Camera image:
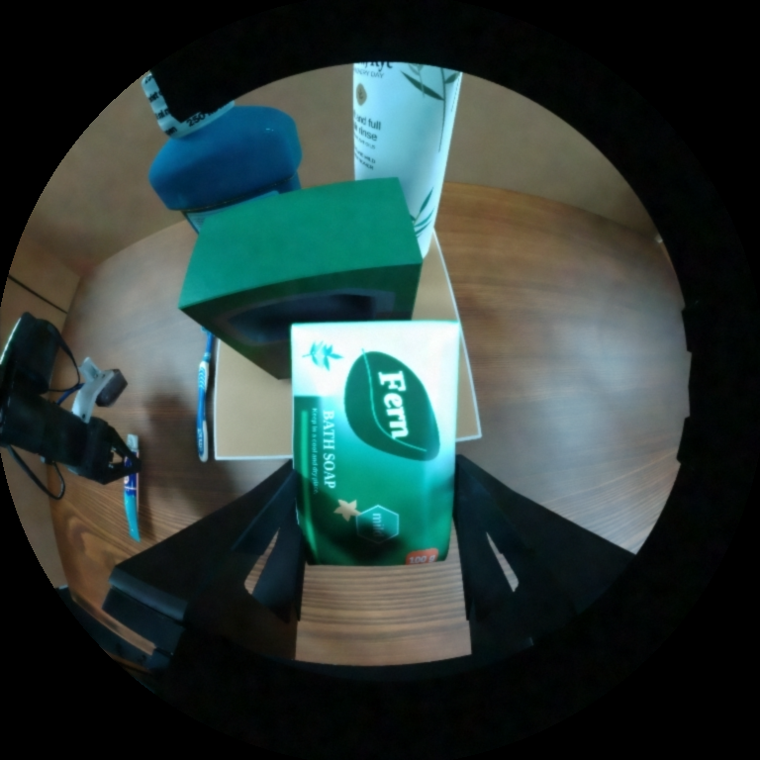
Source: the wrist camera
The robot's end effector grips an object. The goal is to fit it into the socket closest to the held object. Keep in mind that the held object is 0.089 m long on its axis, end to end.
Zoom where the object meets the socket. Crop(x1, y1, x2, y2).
crop(150, 180, 590, 620)
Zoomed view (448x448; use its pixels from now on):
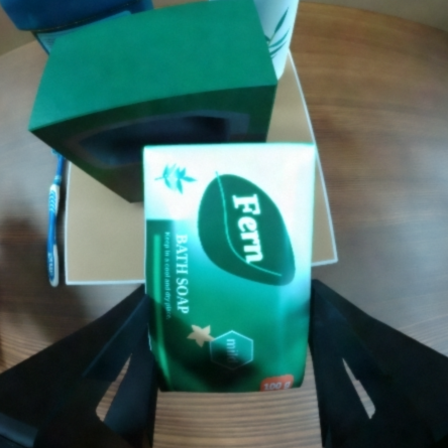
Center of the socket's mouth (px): (157, 142)
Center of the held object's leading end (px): (230, 147)
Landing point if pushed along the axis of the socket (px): (228, 129)

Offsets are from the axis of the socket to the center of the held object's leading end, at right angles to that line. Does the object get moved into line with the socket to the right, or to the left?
left

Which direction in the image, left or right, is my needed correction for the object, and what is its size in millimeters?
Left, 26.2 mm

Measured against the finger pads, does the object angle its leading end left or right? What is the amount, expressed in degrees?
0°

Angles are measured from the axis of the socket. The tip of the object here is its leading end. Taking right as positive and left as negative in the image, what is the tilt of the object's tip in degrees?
5°

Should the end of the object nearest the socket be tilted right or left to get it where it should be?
left

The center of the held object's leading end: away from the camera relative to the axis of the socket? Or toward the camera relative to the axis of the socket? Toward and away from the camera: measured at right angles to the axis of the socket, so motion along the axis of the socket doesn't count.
Toward

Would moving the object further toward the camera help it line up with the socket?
No

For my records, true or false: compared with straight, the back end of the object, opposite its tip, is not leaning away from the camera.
False

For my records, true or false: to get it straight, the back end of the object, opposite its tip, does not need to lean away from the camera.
True
